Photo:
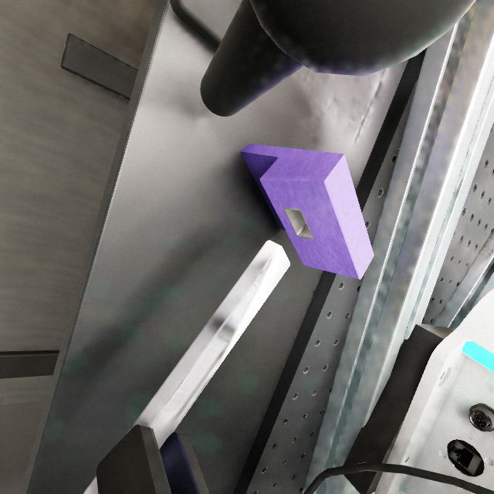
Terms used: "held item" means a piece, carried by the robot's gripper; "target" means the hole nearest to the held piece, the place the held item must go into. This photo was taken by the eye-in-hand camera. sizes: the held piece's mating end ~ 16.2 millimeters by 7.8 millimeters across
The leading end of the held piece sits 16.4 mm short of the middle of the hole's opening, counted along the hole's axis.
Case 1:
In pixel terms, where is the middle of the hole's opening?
[298, 223]
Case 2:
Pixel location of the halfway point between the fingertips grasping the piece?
[144, 449]
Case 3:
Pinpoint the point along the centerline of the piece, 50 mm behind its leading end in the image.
[211, 346]
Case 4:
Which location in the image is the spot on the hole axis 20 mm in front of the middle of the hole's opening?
[275, 255]
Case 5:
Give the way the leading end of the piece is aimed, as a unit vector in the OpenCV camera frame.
[0.59, -0.79, 0.19]
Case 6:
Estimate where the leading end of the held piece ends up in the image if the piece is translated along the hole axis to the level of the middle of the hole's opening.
[299, 224]
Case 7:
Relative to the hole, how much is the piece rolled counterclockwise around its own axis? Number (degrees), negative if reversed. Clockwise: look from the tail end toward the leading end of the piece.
-11
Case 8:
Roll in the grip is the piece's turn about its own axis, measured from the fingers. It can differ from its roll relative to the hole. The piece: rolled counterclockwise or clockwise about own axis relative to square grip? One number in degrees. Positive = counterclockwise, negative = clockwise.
-10
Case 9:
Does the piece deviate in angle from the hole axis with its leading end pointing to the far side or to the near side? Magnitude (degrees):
Near side, 12°
